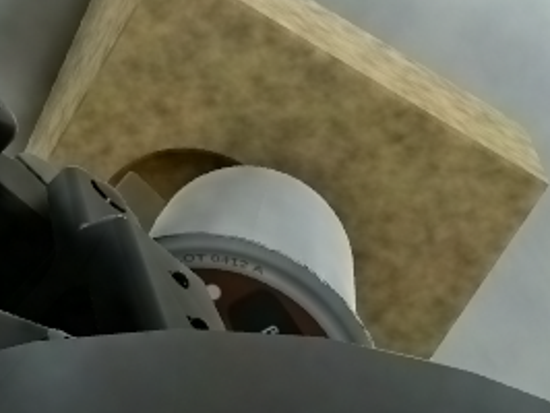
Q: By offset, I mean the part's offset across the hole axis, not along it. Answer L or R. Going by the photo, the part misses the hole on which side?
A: R

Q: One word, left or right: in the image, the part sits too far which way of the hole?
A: right

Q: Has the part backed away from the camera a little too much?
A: No
